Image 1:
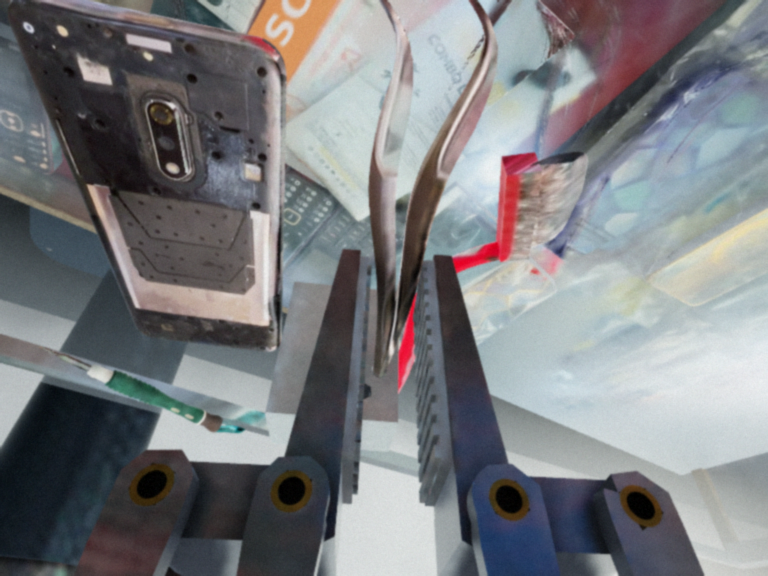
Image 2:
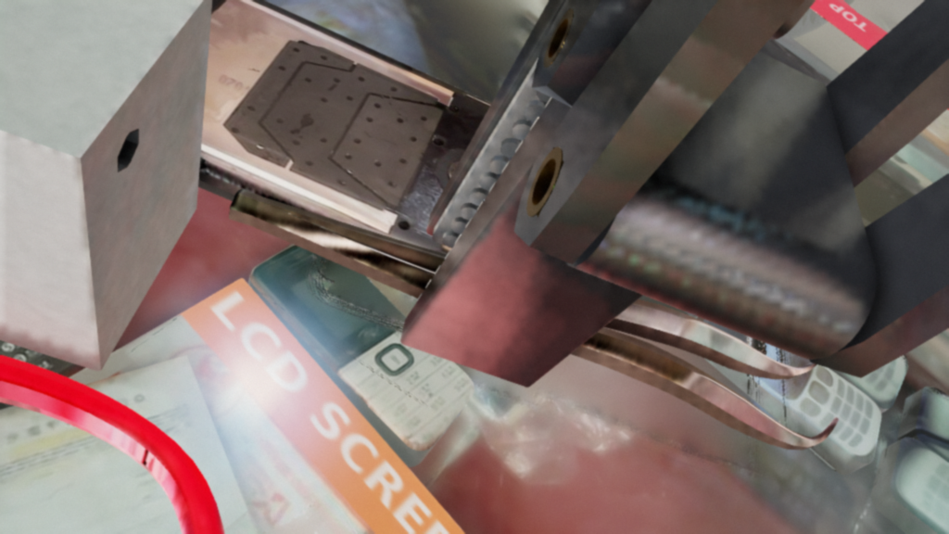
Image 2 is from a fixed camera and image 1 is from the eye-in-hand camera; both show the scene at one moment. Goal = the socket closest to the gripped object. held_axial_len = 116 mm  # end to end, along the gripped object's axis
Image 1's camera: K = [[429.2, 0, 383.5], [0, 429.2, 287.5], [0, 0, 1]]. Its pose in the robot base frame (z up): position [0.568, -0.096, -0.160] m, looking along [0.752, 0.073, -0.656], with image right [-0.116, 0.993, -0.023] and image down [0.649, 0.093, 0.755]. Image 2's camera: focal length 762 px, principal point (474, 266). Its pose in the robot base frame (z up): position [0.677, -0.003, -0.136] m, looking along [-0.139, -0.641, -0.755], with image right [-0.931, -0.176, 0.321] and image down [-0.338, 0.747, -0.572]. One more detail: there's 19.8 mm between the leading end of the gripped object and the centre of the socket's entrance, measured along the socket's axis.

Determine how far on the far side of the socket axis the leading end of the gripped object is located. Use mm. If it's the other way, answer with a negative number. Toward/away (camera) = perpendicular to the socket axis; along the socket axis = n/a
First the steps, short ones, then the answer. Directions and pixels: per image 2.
Image 2: leading end at (233, 202), socket at (128, 150)
Image 1: leading end at (379, 371), socket at (361, 391)
Let g be the gap along the axis, d the offset away from image 2's camera, and s the offset downward in image 2
s ≈ 2.3 mm
In image 2 it looks 17.4 mm out along the axis: 0.95 g + 0.3 d = 17.4
In image 1 it looks 5.0 mm across the axis (right is positive): -0.7 d + 0.71 s = 5.0
Solving: g = 19.8 mm, d = -4.8 mm
Answer: -4.8
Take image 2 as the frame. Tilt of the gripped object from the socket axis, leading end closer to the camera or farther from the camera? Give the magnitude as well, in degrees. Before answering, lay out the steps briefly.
If it were straight, the gripped object would be seen about 80° from end-on
It's seen about 81° from end-on
Its back end leans 81 - 80 = 1° farther from the camera, so its leading end points closer to the camera
Answer: Closer, 1°
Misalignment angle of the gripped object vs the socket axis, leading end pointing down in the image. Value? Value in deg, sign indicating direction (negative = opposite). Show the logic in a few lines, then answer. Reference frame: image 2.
Leading end at (233, 202)
50 mm back along its center line: (514, 301)
If it were straight, that would be at (514, 303)
The difference has a component of 2.3 px up in the image
At about 5.75 px/mm, that's 2.3 / 5.75 = 0.4 mm
Its back end leans asin(0.4 / 50) = 0° that way
Answer: 0
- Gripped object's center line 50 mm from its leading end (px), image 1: (396, 275)
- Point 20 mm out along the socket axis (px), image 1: (365, 364)
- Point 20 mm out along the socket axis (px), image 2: (244, 192)
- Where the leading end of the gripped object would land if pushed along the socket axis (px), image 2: (113, 159)
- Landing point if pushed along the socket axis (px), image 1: (373, 397)
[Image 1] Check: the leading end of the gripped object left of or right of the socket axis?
Right
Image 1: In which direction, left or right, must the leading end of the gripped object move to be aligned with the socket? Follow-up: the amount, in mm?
Left, 5.1 mm
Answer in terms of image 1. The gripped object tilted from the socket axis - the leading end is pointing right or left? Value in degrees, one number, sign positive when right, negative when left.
+1
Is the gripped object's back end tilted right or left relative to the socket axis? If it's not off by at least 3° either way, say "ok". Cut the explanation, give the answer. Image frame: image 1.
ok
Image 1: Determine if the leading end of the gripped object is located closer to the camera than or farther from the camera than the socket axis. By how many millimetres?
Closer, 1.7 mm
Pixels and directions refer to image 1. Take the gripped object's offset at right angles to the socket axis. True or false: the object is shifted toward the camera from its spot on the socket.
True
